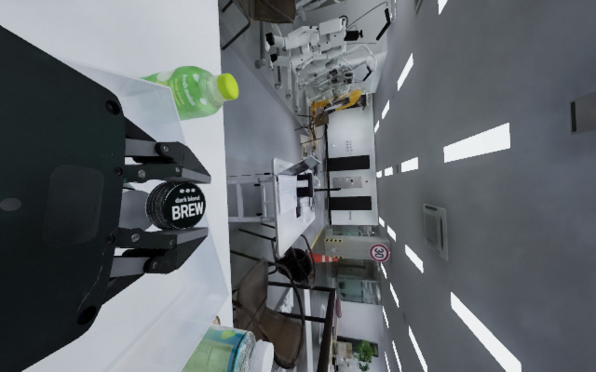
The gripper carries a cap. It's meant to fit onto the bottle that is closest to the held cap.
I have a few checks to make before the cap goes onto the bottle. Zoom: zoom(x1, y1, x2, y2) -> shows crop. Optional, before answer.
zoom(90, 130, 240, 280)
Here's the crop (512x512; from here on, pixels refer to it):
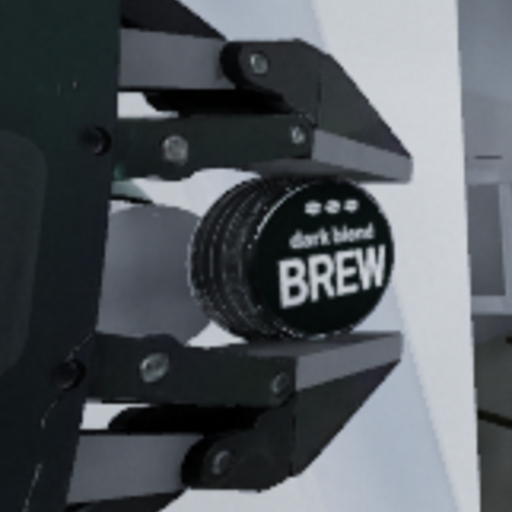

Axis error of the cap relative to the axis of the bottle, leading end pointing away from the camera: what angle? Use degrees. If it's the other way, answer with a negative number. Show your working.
If it were straight, the cap would be seen about 40° from end-on
It's seen about 36° from end-on
Its rear end leans 40 - 36 = 4° nearer to the camera, so its leading end points further from the camera
=> +4

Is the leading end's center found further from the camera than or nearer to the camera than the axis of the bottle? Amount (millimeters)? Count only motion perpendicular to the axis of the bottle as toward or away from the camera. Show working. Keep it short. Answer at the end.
Leading end at x=274, y=256, bottle at x=155, y=279
Gap along the axis ≈ 20.0 mm
Pushed straight on, it lands at x=209, y=258
Its miss has a component of 52.8 px further from the camera
Scale that way ≈ 4.67 px/mm
Offset = 52.8 / 4.67 = 11.3 mm
=> Further, 11.3 mm

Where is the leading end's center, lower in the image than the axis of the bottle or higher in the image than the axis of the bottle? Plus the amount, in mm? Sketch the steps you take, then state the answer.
Leading end at x=274, y=256, bottle at x=155, y=279
Gap along the axis ≈ 20.0 mm
Pushed straight on, it lands at x=209, y=258
Its miss has a component of 20.1 px toward the top of the picture
Scale that way ≈ 4.35 px/mm
Offset = 20.1 / 4.35 = 4.6 mm
=> Higher, 4.6 mm

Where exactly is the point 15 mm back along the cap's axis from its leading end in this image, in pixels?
x=323, y=256

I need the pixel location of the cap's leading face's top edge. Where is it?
x=280, y=176

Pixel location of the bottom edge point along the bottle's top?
x=148, y=357

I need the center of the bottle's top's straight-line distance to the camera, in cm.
18.5 cm
